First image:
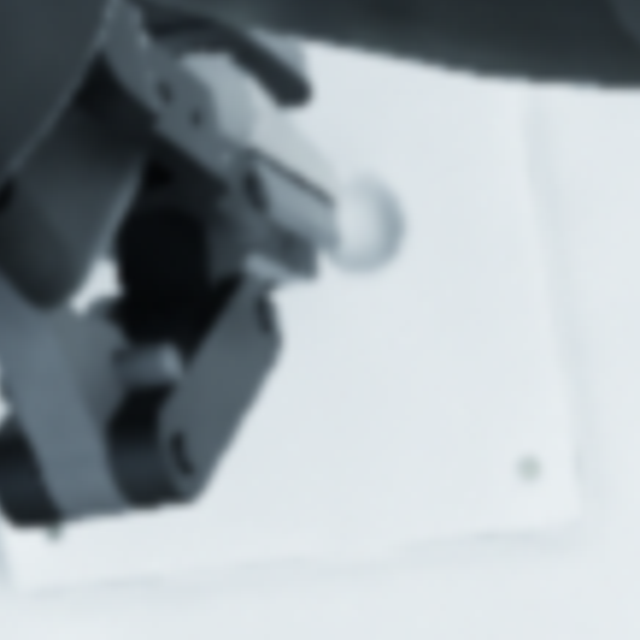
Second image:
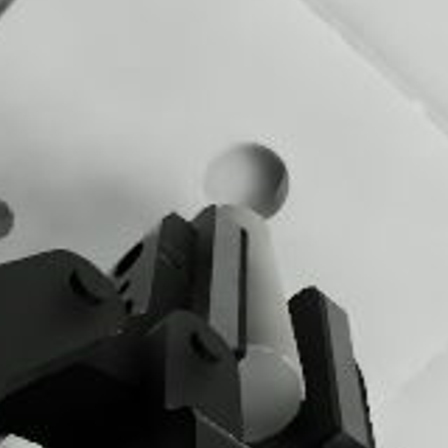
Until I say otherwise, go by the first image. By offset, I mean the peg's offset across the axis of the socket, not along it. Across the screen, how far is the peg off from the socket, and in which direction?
5.8 mm to the left
